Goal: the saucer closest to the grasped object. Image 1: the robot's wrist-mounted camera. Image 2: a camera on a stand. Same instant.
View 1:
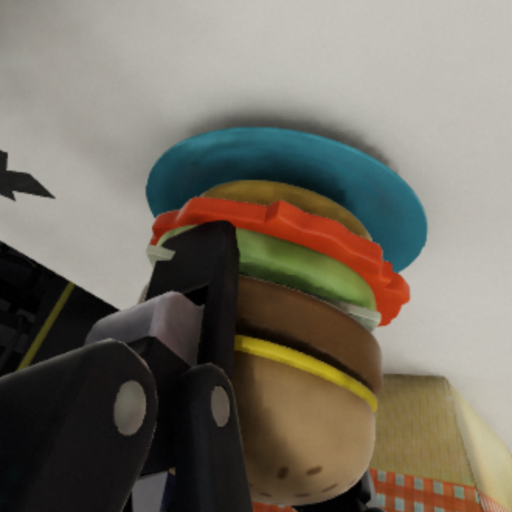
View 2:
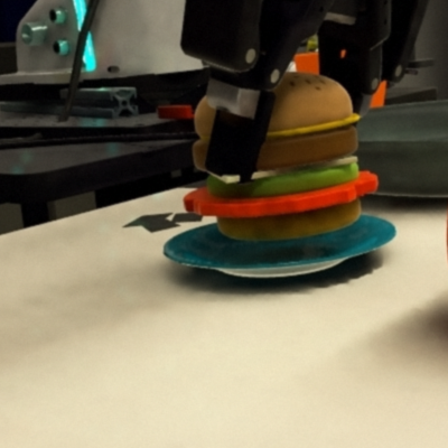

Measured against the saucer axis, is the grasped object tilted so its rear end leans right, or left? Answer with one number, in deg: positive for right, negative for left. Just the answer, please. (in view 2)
-1

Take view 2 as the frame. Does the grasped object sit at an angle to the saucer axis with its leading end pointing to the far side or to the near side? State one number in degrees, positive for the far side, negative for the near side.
-1

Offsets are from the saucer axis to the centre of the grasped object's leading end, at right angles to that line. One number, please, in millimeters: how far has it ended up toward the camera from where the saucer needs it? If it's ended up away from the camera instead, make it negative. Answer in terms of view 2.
-1.8 mm

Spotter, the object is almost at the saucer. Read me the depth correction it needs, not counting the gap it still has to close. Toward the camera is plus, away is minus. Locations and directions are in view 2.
+1.8 mm

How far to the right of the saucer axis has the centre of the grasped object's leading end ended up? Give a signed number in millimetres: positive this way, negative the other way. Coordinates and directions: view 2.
4.8

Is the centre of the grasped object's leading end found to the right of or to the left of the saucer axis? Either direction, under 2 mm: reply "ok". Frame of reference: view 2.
right
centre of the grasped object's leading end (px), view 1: (280, 230)
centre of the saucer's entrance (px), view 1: (280, 229)
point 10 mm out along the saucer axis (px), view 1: (275, 255)
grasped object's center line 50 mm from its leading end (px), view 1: (243, 408)
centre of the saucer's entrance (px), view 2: (278, 236)
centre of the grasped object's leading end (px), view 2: (289, 226)
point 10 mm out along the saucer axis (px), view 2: (277, 213)
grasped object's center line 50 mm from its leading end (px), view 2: (277, 110)
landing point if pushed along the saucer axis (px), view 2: (290, 234)
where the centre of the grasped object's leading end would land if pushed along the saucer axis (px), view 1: (281, 221)
